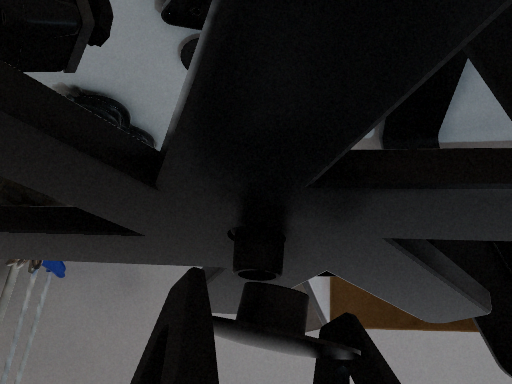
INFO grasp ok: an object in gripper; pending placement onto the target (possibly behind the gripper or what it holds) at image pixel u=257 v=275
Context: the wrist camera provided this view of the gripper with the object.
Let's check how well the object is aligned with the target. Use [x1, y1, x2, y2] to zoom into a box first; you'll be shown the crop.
[190, 200, 360, 370]
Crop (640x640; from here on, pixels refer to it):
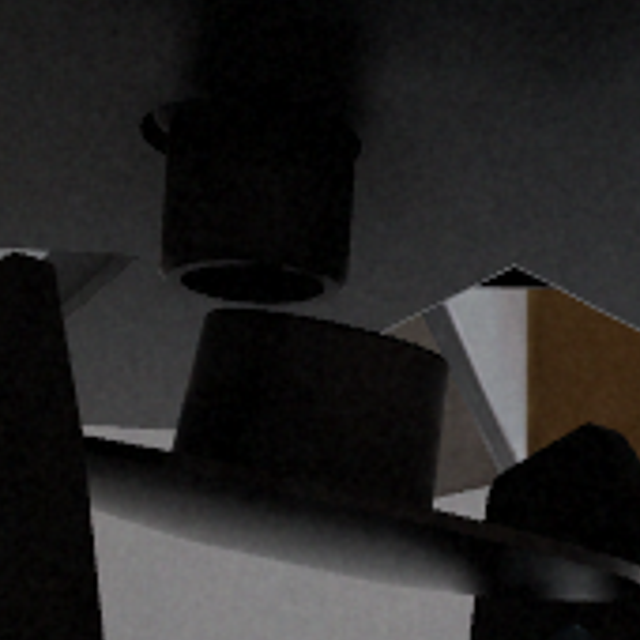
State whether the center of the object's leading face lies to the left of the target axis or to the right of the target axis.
right
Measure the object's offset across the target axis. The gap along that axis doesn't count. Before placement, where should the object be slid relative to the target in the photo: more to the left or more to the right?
It should be slid more to the left.
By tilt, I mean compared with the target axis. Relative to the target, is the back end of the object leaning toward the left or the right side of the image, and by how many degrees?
Toward the left side, 8 degrees
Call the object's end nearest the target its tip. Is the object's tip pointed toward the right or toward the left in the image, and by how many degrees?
Toward the right, 8°
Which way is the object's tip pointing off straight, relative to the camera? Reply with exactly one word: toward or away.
toward
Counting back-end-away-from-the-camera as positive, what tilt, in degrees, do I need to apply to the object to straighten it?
-6 degrees
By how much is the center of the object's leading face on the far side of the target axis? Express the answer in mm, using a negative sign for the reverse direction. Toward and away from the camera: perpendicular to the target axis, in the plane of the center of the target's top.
-3
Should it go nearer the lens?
No
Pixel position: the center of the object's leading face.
[328, 338]
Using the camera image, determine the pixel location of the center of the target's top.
[252, 285]
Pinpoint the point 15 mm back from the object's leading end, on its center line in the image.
[288, 540]
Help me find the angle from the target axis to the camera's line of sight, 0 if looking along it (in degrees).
75°
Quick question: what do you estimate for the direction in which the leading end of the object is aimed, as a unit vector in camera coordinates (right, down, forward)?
[0.21, -0.92, 0.32]
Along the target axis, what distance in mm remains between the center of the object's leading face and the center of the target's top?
4 mm
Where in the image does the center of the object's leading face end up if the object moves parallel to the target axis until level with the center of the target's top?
[331, 282]
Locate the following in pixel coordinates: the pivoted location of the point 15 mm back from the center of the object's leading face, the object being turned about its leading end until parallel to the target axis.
[316, 543]
